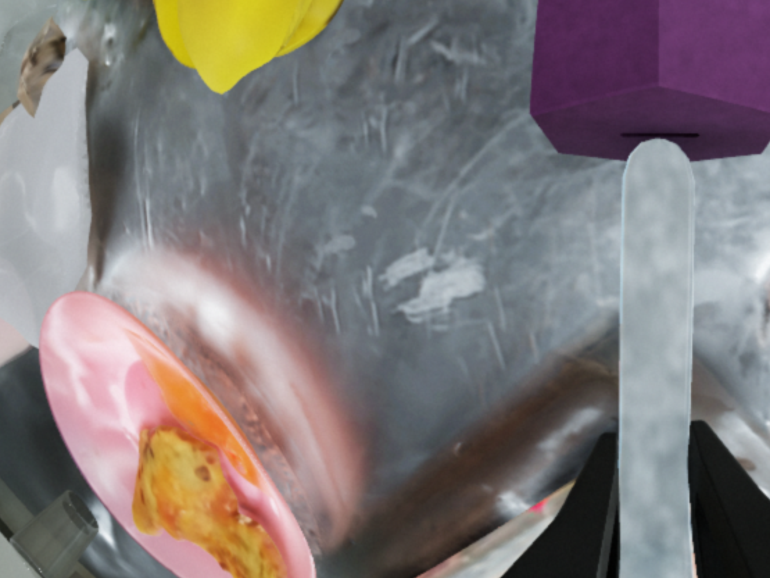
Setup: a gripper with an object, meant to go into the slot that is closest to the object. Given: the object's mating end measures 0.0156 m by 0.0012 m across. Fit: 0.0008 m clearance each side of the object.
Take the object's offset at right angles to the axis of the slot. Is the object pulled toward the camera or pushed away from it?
pushed
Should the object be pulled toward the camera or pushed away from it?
pulled
